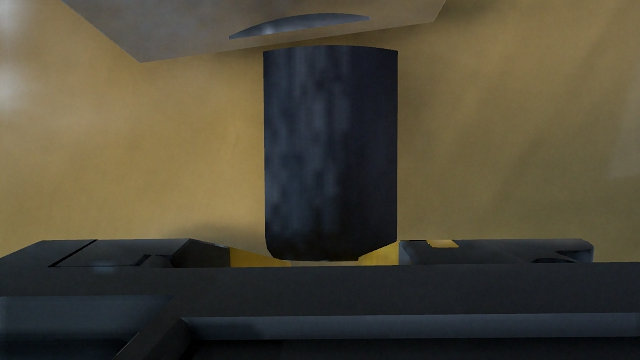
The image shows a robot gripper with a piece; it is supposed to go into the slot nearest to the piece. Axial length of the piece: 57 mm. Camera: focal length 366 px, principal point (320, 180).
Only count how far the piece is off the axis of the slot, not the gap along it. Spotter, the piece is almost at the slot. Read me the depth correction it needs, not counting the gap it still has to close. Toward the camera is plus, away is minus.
+5.4 mm
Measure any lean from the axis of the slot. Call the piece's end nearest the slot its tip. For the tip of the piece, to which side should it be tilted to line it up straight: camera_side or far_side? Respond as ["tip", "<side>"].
["tip", "far_side"]
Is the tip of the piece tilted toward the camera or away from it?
toward
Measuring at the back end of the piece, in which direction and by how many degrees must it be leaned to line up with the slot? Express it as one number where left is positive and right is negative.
-8°
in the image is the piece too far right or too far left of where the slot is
too far right
